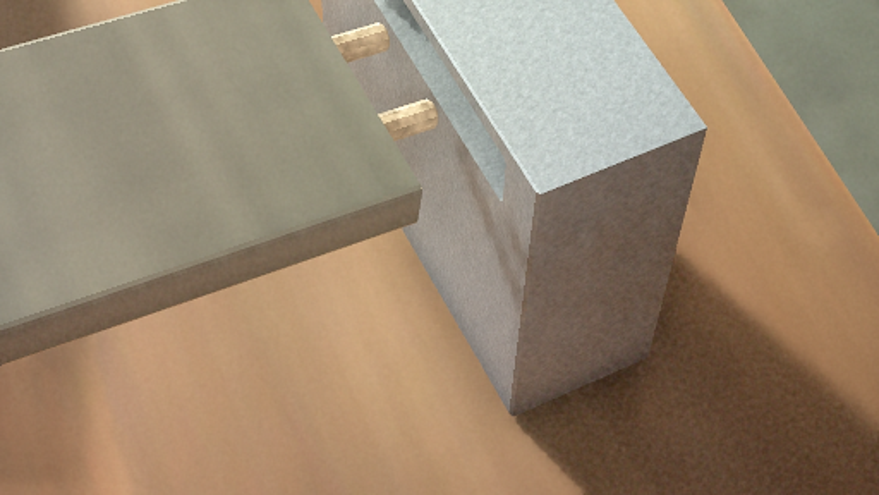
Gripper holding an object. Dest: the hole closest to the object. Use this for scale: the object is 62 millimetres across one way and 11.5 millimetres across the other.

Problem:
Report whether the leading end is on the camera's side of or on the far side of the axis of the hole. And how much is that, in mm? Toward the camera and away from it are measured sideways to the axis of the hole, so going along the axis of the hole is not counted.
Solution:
3 mm to the camera's side
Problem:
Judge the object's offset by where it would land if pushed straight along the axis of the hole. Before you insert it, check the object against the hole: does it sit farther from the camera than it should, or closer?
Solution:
Closer
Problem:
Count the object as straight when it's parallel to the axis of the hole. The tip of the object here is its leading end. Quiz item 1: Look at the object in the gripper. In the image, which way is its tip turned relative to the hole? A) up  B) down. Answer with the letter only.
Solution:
B
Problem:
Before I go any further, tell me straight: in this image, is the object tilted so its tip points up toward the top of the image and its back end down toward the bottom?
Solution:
No
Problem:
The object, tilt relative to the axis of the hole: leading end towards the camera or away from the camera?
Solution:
away
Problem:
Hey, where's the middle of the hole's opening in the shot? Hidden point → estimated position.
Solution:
[430, 67]
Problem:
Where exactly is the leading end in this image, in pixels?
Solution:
[409, 73]
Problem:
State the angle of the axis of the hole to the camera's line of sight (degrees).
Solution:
73
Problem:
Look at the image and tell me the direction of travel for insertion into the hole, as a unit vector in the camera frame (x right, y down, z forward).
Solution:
[0.90, -0.36, 0.26]
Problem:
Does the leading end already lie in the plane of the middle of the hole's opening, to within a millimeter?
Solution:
no
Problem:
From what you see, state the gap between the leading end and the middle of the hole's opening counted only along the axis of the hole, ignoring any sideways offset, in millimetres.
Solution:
6
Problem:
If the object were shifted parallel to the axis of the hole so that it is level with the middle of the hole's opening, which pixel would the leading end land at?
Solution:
[434, 64]
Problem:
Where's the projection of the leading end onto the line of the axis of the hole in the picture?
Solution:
[405, 76]
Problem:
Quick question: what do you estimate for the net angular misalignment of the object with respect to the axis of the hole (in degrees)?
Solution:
5
